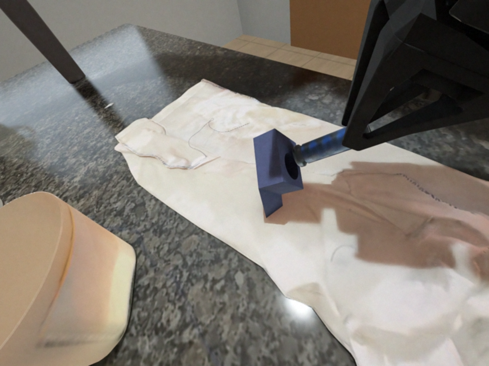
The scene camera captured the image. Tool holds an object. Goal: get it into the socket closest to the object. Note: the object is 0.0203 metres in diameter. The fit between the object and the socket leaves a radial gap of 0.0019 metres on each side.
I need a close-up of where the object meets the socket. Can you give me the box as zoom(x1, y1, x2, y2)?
zoom(250, 70, 400, 220)
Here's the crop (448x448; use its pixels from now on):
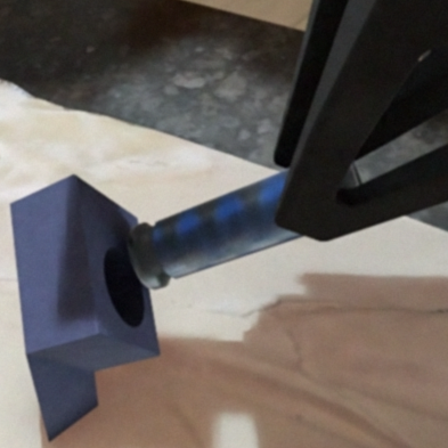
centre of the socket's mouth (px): (124, 286)
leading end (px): (142, 258)
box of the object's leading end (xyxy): [126, 226, 158, 291]
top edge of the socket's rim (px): (111, 246)
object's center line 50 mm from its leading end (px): (322, 193)
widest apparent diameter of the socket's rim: 84 px
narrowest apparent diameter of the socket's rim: 34 px
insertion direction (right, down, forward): [-0.77, 0.24, 0.59]
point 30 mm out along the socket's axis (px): (229, 253)
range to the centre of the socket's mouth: 18.6 cm
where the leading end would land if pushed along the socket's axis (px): (134, 261)
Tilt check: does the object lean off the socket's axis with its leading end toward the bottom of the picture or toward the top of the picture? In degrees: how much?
down, 1 degree
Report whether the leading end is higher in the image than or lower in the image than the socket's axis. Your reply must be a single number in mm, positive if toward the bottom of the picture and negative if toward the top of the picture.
-6.1
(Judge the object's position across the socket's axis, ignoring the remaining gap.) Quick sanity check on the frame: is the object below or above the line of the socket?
Above
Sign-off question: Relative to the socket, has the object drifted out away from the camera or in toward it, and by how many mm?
Out away from the camera, 12.8 mm
